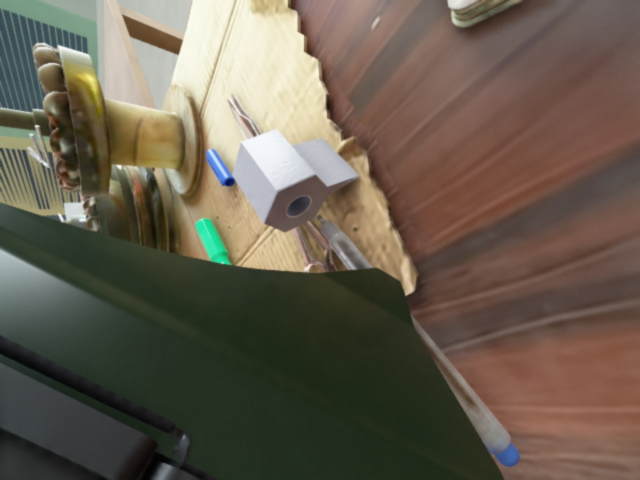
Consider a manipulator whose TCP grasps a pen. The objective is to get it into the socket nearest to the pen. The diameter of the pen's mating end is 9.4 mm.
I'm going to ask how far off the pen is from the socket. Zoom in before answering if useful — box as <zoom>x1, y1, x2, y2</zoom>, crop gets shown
<zoom>250, 170, 350, 270</zoom>
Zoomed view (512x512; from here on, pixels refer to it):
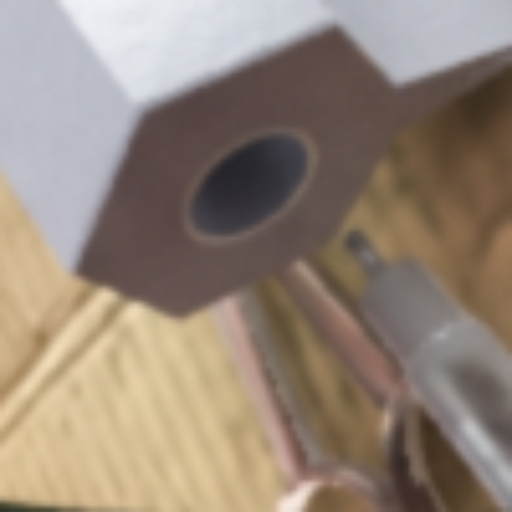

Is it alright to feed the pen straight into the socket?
No. Move the pen 4.8 mm left and 10.6 mm towards the camera. Then slide it straight in.
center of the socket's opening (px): [250, 187]
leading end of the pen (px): [348, 233]
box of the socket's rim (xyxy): [190, 134, 309, 237]
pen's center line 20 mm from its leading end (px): [463, 378]
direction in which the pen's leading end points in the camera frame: [-0.55, -0.73, 0.41]

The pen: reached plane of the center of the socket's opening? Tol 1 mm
no
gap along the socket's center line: 4.6 mm
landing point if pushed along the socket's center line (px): [324, 202]
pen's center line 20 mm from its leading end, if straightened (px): [463, 378]
